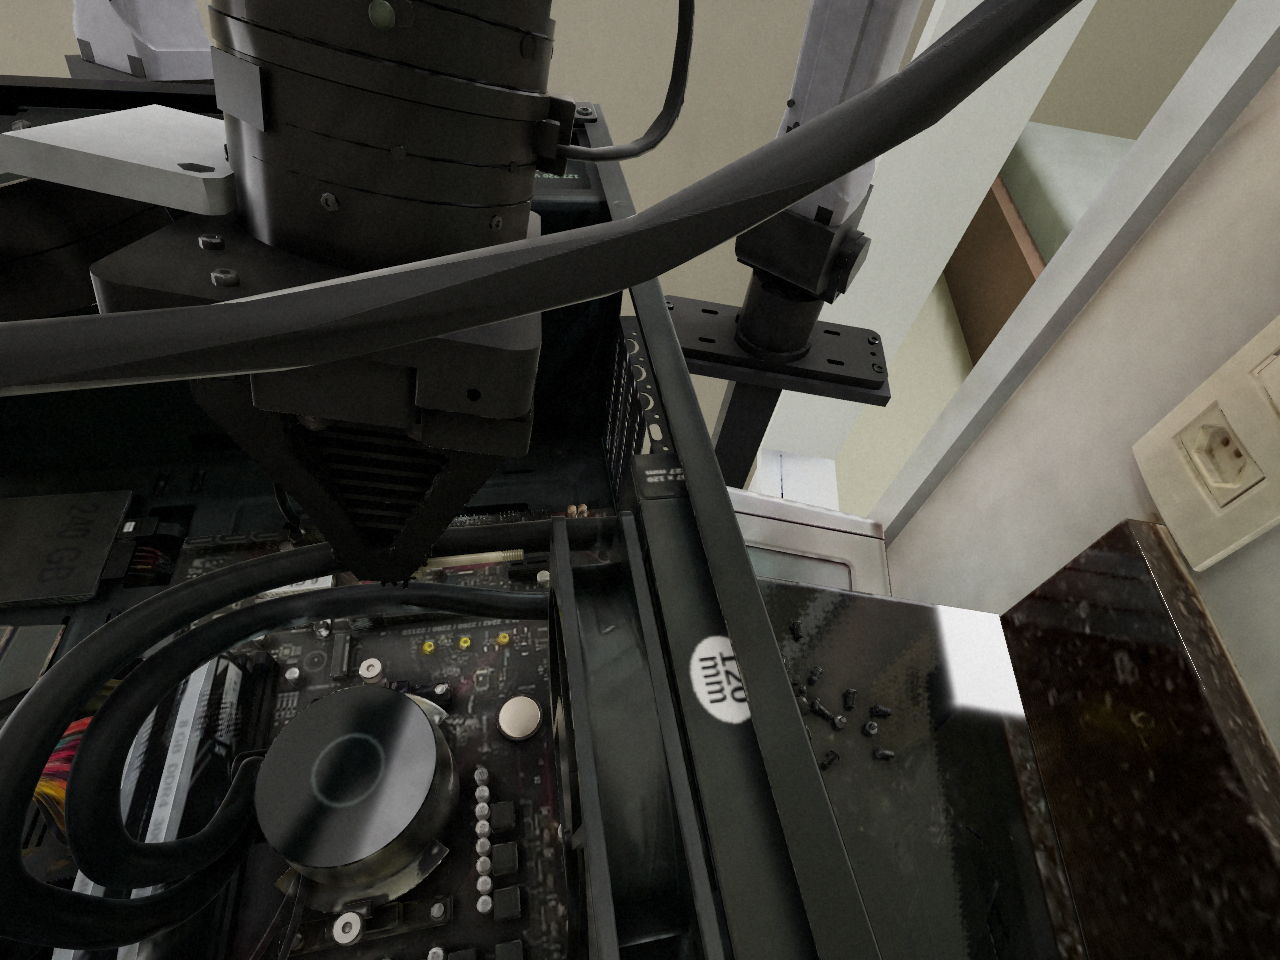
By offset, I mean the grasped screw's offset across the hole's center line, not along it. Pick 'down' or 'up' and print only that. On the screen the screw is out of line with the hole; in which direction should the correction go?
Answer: up

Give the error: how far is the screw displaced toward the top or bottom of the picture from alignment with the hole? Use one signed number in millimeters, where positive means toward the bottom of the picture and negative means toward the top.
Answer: +3 mm

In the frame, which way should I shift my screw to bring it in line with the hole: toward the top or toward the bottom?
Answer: top
